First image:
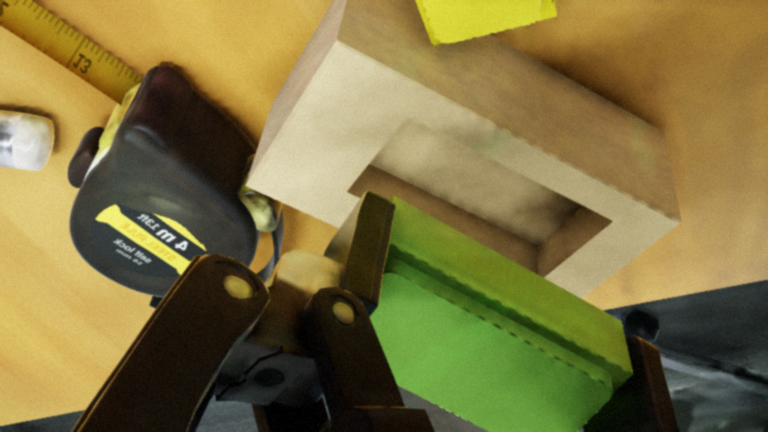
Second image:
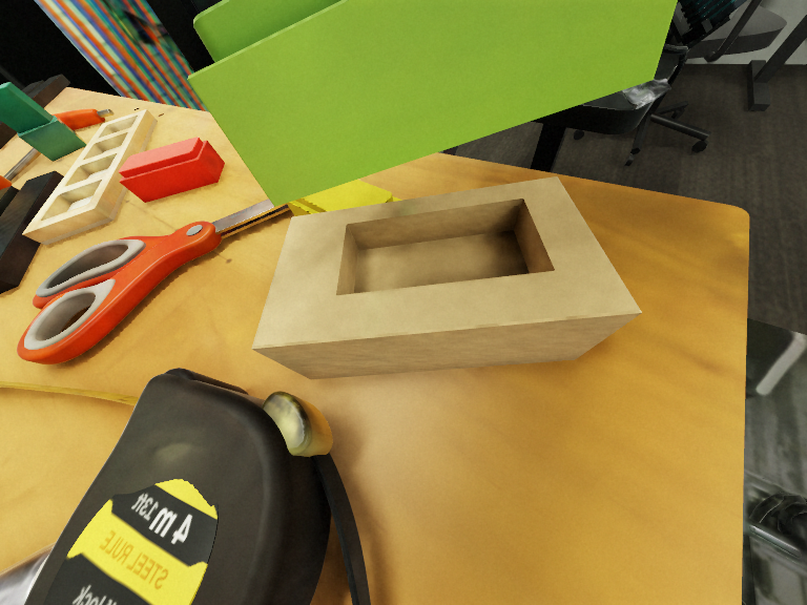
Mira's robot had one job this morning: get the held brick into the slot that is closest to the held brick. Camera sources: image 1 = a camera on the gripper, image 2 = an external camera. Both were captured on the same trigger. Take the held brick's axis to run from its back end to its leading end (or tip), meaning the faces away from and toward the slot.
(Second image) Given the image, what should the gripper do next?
Swing the held brick's back end 8.6° right and 13.6° toward the camera, pivoting on its leading end. Then slide it straight in.

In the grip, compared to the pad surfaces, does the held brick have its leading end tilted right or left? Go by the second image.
Right
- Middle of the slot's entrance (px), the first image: (479, 206)
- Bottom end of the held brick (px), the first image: (473, 304)
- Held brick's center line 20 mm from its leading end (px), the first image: (472, 358)
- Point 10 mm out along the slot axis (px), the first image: (477, 233)
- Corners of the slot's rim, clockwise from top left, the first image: (406, 115), (613, 221), (539, 282), (346, 192)
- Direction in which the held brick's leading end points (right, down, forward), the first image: [0.11, -0.50, 0.86]
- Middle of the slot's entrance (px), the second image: (435, 243)
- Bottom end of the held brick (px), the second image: (428, 134)
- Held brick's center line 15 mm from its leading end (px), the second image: (410, 34)
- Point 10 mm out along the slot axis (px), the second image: (434, 219)
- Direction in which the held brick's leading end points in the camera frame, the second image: [0.28, 0.68, 0.67]
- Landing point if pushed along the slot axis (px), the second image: (434, 244)
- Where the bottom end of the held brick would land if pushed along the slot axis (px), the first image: (477, 206)
